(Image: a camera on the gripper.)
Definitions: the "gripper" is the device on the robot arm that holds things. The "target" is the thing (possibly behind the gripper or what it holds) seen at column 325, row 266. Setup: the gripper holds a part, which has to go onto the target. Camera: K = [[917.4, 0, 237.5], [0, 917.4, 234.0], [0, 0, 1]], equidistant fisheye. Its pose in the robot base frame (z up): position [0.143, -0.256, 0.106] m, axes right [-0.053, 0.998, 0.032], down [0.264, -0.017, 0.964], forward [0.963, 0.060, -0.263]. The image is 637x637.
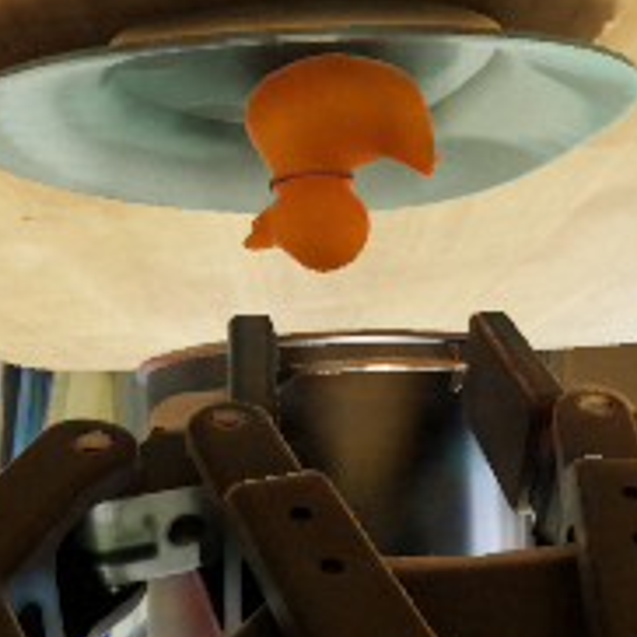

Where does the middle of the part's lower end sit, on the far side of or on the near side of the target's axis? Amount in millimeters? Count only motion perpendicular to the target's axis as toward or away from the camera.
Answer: Can't tell exactly from this view: somewhere between 14.0 mm to the near side and 3.0 mm to the far side. A closer look or another angle would help.
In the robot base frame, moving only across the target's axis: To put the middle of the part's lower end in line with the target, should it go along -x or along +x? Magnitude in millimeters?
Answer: Can't tell exactly from this view: somewhere between 5.0 mm -x and 9.0 mm +x. I'd look again from closer, or from another side.
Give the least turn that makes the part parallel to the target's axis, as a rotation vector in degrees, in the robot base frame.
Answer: [-1, 3, 0]
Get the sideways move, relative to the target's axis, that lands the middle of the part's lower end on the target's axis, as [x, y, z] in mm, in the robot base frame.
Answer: [0.2, -0.7, 0.0]
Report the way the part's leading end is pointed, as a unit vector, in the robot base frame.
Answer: [0.05, 0.02, -1.00]
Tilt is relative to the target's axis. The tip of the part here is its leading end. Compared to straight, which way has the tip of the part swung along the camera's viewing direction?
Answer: Away from the camera
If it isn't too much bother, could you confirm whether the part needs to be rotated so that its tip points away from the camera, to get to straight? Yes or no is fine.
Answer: No
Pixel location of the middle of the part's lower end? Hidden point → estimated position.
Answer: (334, 369)
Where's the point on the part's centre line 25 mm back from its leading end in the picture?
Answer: (337, 472)
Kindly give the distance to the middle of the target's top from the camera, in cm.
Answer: 22.8 cm
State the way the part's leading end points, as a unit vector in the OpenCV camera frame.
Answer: [-0.02, -0.95, 0.31]
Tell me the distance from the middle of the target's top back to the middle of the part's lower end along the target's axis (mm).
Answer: 25.7 mm
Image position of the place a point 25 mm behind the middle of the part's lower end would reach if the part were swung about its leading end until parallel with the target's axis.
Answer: (338, 472)
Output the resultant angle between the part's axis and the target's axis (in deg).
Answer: 3°
